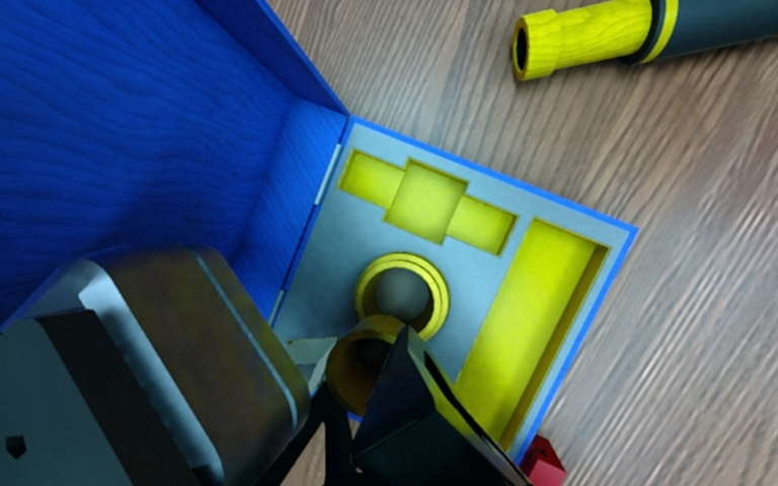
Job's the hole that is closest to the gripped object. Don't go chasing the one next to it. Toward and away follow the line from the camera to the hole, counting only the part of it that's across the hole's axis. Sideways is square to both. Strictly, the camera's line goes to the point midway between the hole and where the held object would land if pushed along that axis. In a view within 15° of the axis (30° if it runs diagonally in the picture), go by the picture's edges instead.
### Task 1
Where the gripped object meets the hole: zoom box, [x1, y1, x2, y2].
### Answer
[260, 180, 480, 400]
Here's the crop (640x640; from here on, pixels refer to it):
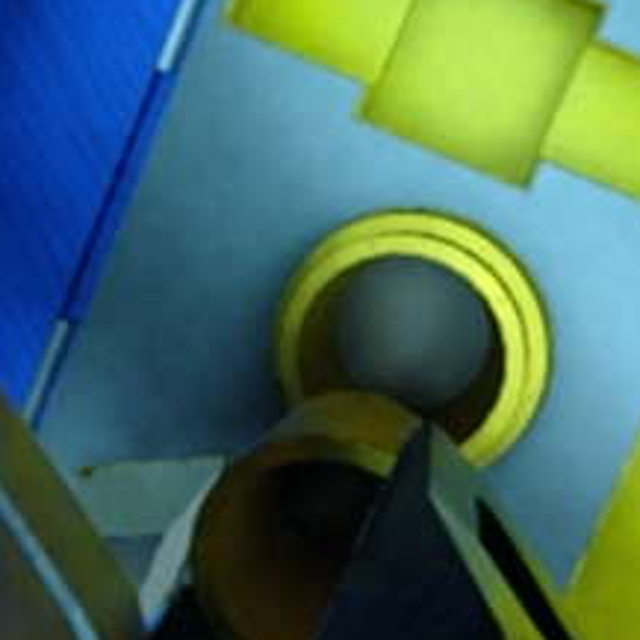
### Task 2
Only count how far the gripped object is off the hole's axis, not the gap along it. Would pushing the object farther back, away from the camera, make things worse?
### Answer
Yes
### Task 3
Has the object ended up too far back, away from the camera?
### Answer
Yes
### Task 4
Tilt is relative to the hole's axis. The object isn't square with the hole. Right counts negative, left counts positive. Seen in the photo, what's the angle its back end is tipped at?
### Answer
-2°
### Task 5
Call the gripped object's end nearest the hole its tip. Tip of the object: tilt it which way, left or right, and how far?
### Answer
2° to the right
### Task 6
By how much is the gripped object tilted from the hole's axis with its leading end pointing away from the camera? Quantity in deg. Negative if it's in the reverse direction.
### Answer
-5
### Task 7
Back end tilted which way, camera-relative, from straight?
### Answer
Away from the camera.
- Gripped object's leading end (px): (355, 479)
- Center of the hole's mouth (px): (400, 357)
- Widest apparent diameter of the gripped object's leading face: 188 px
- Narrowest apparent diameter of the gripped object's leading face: 172 px
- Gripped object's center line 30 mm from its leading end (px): (325, 570)
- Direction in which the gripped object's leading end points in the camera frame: [0.13, -0.14, 0.98]
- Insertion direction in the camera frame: [0.13, -0.05, 0.99]
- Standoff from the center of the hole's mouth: 1.95 cm
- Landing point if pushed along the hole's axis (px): (370, 443)
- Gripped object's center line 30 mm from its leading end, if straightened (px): (325, 553)
